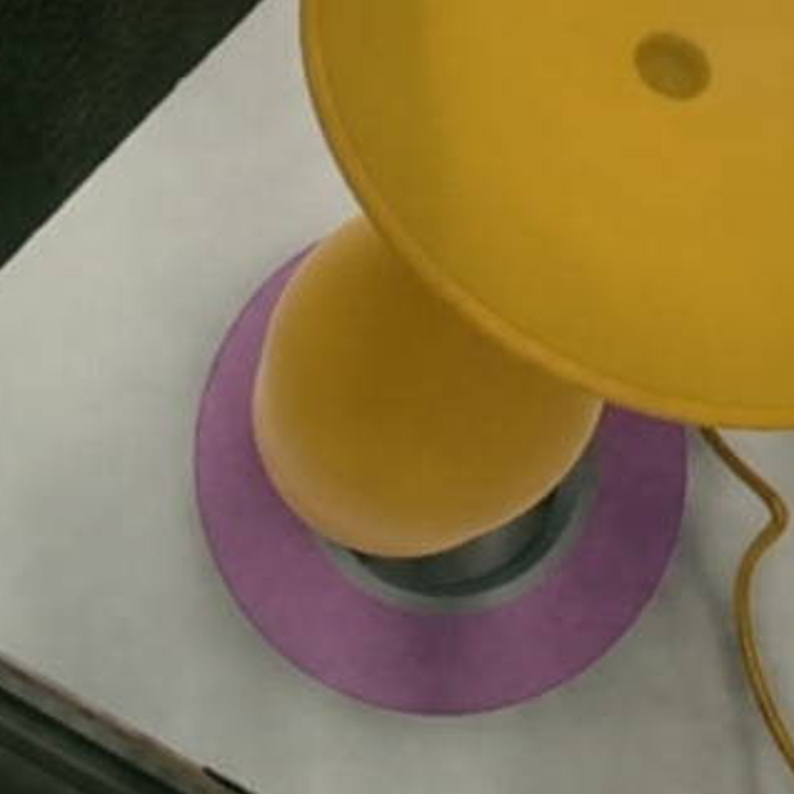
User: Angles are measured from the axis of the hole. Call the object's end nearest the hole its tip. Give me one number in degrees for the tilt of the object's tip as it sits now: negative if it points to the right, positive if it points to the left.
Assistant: +2°
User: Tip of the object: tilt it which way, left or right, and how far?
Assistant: 2° to the right
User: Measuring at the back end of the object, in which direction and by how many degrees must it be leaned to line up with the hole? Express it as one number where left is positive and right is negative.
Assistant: +2°
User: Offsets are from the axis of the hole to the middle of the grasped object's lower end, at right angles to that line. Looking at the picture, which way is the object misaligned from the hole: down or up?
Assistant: Up
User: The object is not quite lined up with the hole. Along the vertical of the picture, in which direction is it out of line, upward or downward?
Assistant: Upward
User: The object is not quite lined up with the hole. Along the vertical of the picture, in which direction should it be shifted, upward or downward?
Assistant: Downward
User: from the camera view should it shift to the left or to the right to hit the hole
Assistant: to the right
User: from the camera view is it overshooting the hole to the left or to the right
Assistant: to the left
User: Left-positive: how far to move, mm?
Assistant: -16 mm
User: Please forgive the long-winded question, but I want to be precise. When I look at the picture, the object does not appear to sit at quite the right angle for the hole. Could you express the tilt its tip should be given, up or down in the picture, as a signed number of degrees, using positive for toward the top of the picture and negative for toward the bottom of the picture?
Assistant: +11°
